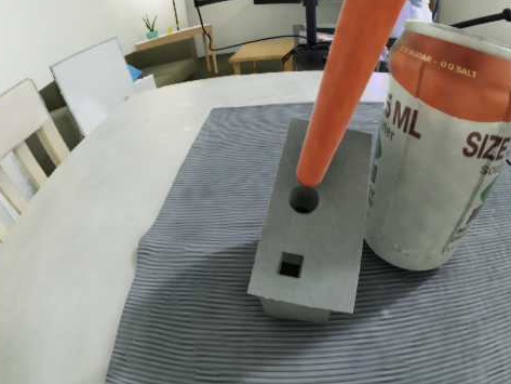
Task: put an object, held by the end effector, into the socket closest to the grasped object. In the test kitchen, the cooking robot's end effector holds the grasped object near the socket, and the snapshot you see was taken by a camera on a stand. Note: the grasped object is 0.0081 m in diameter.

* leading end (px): (308, 175)
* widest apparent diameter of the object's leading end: 27 px
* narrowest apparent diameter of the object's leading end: 23 px
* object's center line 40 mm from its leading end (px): (346, 74)
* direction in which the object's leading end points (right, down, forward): [-0.13, 0.37, 0.92]
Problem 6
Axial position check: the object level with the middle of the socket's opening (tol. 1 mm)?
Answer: no
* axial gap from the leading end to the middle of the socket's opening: 8 mm
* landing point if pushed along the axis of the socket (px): (306, 186)
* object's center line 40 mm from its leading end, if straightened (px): (328, 71)
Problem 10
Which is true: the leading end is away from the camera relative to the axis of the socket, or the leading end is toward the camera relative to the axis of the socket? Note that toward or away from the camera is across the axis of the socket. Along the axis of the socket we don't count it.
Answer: away
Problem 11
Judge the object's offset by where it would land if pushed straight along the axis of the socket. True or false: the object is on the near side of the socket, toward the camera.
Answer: False
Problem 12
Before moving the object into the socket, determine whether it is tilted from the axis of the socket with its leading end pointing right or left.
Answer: left
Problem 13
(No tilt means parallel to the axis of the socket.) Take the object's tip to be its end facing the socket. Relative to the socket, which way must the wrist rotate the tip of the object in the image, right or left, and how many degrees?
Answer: Right, 4.7 degrees
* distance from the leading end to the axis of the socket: 4 mm
